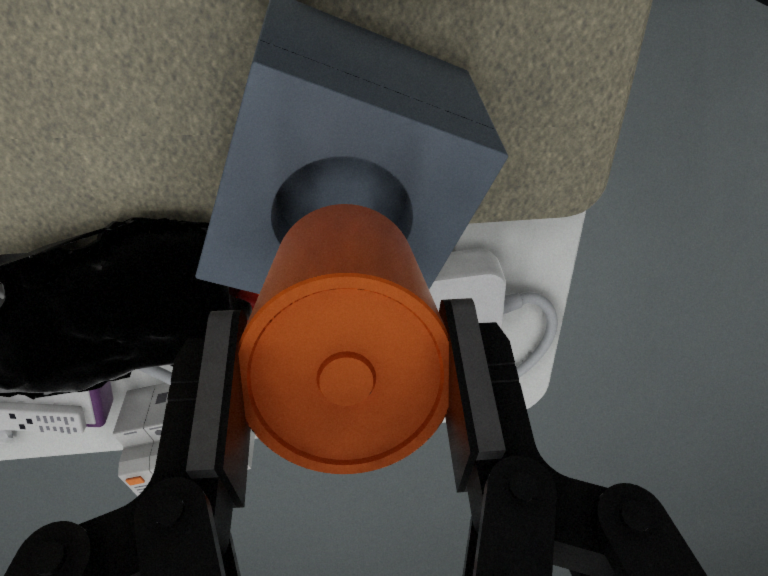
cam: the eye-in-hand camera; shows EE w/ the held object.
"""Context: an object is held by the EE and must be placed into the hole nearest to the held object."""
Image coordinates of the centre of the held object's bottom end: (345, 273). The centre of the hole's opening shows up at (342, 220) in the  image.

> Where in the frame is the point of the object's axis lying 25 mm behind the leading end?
(345, 296)
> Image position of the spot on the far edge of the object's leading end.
(346, 337)
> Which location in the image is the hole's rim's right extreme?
(412, 219)
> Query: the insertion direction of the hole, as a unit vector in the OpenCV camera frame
[-0.07, -0.65, 0.75]
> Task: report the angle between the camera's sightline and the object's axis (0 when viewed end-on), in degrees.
17
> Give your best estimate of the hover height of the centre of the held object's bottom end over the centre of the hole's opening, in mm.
25.1
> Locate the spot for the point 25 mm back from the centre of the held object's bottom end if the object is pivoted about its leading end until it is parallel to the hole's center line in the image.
(346, 323)
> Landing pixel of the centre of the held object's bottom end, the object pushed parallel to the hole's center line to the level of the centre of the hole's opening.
(343, 231)
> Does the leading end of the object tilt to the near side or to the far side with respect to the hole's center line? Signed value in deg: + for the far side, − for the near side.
22
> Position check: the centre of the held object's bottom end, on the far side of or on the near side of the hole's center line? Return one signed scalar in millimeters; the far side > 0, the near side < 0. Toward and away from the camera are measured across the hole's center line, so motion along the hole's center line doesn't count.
4.8
